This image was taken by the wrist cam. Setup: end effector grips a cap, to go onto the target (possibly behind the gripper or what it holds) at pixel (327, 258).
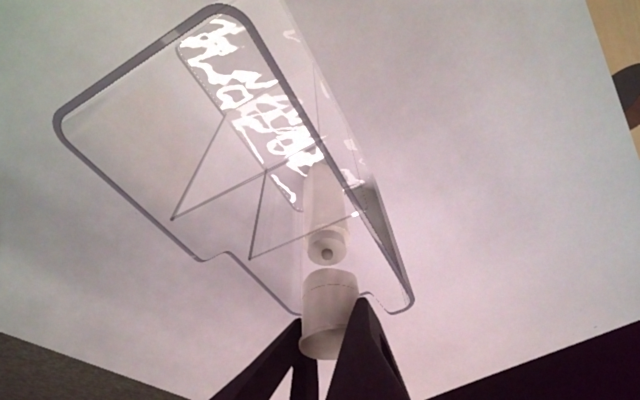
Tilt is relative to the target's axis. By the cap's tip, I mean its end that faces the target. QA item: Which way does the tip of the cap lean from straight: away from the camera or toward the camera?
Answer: The tip leans 6° toward the camera.
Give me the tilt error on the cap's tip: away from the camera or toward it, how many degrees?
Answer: Toward the camera, 6°
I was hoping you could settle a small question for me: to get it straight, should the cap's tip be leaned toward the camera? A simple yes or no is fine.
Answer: No
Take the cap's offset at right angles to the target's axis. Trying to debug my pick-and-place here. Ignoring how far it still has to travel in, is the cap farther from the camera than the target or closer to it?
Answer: Closer
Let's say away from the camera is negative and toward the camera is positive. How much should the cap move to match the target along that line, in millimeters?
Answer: -2.8 mm
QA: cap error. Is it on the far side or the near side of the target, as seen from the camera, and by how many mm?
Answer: Near side, 2.8 mm
